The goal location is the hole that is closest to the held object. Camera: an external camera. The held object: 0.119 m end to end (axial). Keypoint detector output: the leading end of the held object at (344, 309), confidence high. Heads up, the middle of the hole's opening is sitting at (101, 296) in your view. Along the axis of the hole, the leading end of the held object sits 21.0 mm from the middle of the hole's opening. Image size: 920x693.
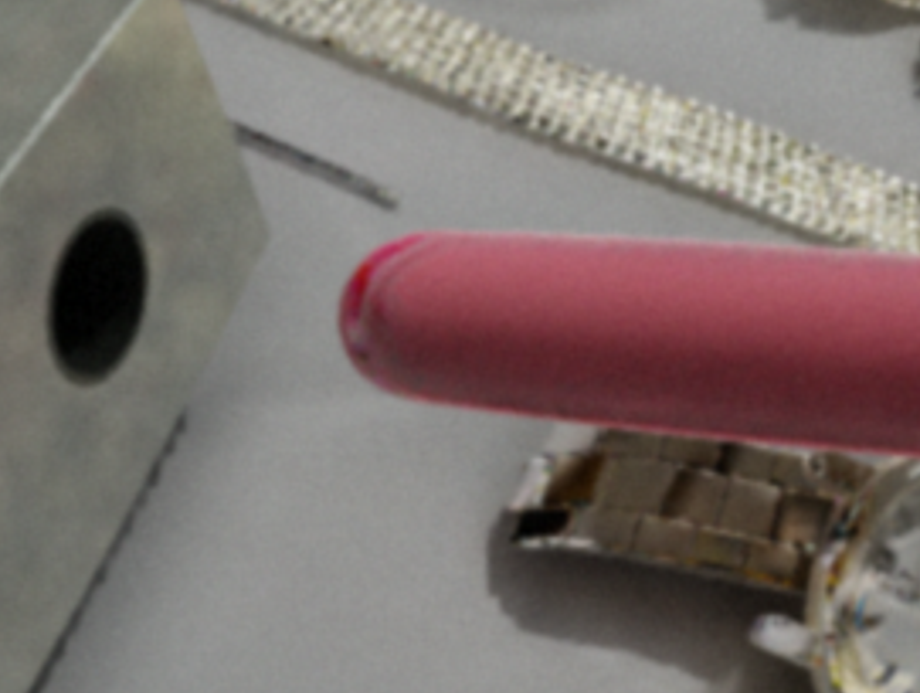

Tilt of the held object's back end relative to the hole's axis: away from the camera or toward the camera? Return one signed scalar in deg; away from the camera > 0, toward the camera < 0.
-1.7
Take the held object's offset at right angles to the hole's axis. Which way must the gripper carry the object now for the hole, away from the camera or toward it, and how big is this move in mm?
Toward the camera, 2.3 mm.
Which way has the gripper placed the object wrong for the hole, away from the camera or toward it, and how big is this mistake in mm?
Away from the camera, 2.3 mm.
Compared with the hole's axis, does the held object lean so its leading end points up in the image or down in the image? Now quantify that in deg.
down, 0.7°
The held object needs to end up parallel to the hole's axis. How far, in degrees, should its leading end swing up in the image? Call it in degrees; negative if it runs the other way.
0.7
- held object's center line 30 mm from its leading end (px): (745, 341)
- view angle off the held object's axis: 66.9°
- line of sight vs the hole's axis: 54.9°
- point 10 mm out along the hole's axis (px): (204, 307)
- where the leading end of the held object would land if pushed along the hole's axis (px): (117, 287)
